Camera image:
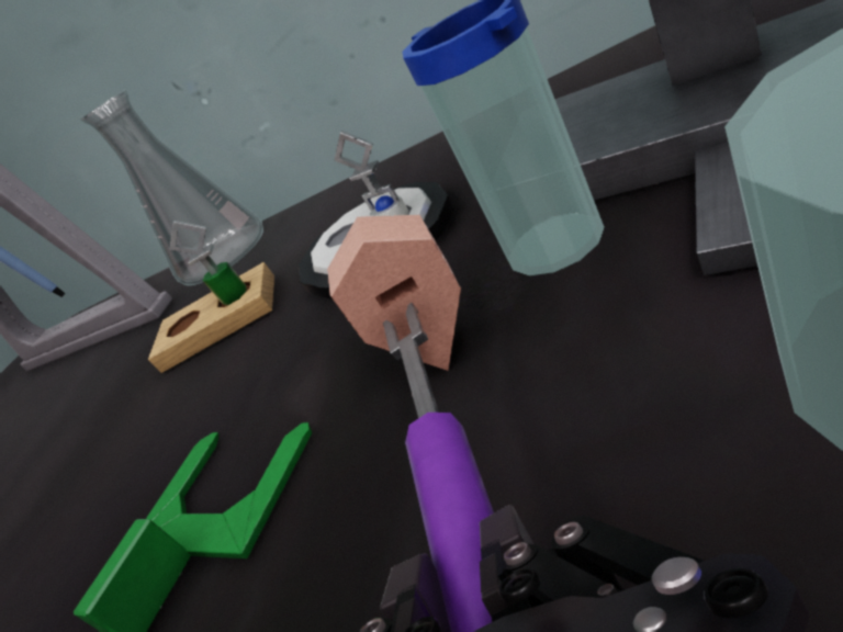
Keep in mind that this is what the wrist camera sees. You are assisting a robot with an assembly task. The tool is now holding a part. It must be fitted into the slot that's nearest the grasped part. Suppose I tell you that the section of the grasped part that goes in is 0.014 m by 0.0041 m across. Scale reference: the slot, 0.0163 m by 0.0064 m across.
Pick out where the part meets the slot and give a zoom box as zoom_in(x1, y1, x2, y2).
zoom_in(330, 260, 480, 410)
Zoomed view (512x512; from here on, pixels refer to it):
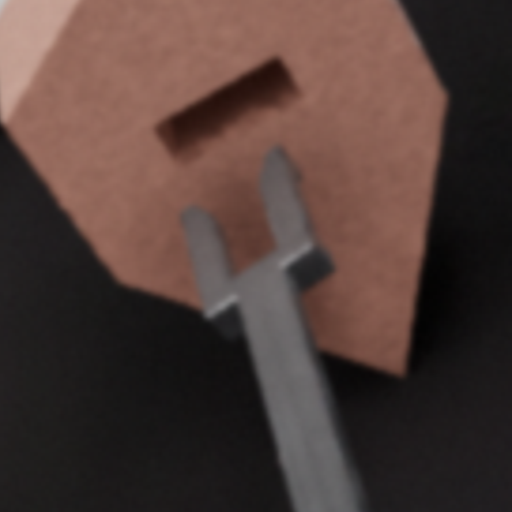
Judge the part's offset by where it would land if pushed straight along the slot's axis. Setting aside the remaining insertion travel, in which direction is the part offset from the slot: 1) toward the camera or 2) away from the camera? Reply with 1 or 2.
2
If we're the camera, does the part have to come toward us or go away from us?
toward us
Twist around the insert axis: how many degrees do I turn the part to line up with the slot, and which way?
7°, clockwise
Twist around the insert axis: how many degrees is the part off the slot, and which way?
7°, counterclockwise
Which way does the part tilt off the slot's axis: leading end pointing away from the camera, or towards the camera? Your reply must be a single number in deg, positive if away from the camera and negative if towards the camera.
0
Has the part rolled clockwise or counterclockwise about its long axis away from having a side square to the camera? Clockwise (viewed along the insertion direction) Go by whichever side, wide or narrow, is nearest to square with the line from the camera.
counterclockwise
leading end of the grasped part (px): (238, 189)
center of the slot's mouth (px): (228, 112)
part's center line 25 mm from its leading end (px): (274, 309)
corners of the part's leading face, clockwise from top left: (178, 212), (278, 141), (299, 166), (199, 235)
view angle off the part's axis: 31 degrees
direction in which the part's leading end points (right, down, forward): [-0.18, -0.50, 0.85]
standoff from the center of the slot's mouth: 2.9 mm
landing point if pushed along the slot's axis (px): (234, 176)
